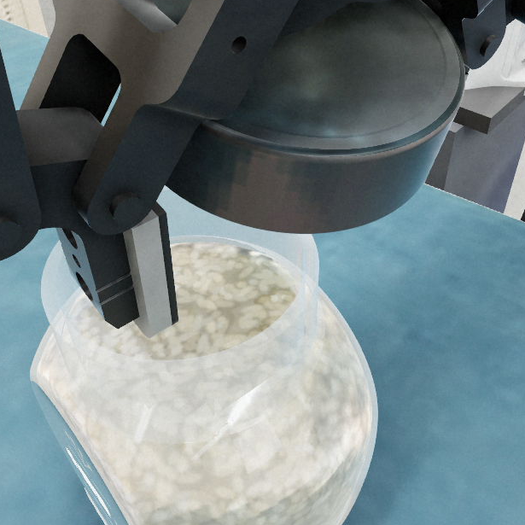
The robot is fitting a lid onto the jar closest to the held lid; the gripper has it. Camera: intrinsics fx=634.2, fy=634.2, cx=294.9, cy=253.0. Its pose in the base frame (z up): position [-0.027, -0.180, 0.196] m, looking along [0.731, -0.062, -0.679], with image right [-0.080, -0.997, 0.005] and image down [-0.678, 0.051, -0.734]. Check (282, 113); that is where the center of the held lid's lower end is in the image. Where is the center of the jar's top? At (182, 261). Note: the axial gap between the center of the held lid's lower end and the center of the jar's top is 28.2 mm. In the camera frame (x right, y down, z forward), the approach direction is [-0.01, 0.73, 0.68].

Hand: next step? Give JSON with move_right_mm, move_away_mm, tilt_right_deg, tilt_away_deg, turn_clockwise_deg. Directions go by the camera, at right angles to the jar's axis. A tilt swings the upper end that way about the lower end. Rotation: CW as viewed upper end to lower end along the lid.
{"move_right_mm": -23.9, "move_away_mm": -12.8, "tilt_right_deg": -9, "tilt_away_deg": 11, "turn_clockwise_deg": 0}
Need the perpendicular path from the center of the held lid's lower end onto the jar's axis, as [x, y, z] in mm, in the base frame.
[-13.8, 23.4, 0.0]
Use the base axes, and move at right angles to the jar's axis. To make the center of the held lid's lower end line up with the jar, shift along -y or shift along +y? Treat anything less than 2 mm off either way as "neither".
+y
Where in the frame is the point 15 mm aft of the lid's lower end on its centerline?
(295, 53)
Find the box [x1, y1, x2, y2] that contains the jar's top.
[42, 180, 318, 371]
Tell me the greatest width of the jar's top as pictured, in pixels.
279 px
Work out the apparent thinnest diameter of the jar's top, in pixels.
187 px
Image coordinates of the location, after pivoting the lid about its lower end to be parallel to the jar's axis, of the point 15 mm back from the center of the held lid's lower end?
(282, 45)
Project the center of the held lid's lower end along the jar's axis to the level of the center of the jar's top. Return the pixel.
(283, 217)
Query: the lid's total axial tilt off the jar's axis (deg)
14°
